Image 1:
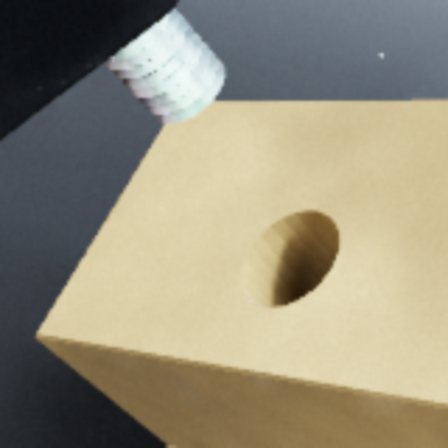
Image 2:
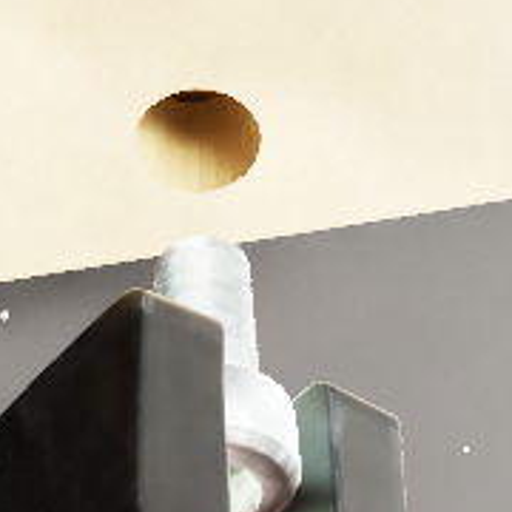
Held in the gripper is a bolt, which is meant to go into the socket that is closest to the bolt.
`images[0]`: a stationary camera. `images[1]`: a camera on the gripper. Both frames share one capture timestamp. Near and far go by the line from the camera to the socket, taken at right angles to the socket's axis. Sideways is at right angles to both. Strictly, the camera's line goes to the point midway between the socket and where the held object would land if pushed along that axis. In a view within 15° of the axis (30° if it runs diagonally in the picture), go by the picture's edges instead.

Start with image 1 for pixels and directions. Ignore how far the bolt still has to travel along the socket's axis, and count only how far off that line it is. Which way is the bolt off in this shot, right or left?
It's off to the right.
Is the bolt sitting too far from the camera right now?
Yes
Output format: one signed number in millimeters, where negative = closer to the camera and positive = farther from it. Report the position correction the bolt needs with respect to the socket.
-1.6
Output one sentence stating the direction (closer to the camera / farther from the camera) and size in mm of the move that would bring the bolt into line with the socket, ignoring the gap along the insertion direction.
Move it 1.6 mm closer to the camera.
